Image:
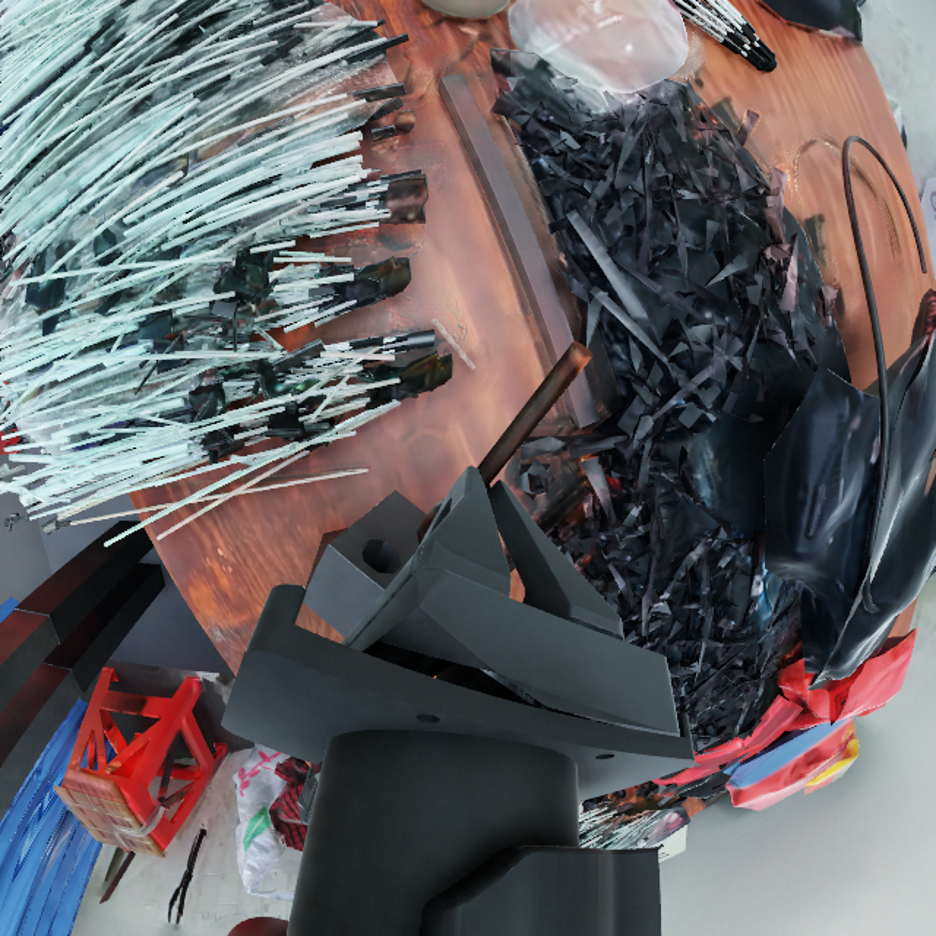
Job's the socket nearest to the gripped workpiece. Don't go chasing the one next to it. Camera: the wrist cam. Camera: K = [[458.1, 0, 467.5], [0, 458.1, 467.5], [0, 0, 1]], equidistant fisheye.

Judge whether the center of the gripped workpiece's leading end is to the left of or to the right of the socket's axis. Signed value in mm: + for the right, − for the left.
14
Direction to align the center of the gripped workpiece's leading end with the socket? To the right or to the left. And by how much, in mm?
Left, 14 mm
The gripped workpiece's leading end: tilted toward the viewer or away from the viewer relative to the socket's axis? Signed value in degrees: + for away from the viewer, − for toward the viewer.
6
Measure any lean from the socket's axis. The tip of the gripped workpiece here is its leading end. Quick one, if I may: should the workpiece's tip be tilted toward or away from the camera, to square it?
Toward
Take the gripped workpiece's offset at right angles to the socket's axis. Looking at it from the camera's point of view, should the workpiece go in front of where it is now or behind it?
behind
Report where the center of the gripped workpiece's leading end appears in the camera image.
[430, 542]
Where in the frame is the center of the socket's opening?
[381, 556]
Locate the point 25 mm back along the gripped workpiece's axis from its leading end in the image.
[459, 506]
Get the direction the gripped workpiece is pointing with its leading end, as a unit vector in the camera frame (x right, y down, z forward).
[-0.49, 0.65, 0.58]
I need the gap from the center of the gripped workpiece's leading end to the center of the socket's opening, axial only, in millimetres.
26 mm
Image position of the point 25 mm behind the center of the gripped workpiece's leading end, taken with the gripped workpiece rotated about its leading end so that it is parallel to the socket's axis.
[459, 502]
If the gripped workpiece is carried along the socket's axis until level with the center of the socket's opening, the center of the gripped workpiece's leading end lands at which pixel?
[405, 577]
